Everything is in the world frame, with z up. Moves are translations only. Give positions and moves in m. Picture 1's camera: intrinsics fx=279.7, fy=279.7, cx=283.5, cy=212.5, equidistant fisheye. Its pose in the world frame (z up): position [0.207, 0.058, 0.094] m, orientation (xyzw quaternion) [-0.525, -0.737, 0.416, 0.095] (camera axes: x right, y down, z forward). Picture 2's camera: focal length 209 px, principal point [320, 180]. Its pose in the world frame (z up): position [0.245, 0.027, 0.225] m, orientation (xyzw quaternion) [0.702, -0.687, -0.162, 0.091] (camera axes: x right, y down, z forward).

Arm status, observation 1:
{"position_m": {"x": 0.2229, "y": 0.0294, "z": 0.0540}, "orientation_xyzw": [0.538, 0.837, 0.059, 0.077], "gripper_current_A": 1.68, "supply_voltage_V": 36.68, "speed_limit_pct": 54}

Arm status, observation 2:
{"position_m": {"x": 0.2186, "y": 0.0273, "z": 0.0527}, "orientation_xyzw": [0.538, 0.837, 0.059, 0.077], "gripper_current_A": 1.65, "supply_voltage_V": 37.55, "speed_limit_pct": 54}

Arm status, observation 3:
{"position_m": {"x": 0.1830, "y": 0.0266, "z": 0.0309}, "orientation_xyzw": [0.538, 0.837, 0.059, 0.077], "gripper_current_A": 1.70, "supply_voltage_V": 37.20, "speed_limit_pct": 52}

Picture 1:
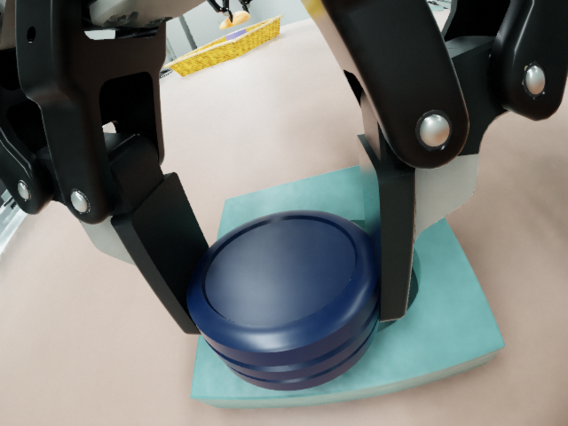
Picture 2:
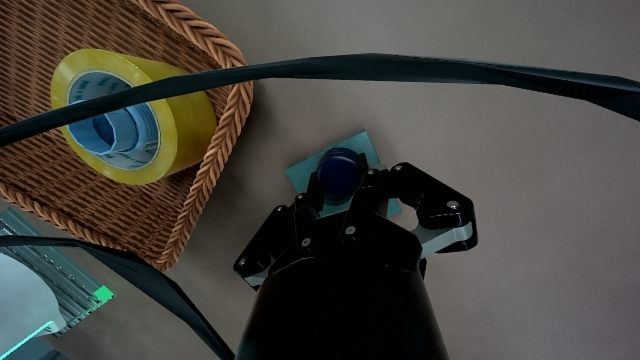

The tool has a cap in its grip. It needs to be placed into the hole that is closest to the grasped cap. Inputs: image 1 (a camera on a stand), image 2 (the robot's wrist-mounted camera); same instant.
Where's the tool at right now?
{"x": 0.1830, "y": 0.0266, "z": 0.0309}

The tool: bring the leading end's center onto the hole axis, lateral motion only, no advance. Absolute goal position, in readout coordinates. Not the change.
{"x": 0.1597, "y": 0.0332, "z": 0.0309}
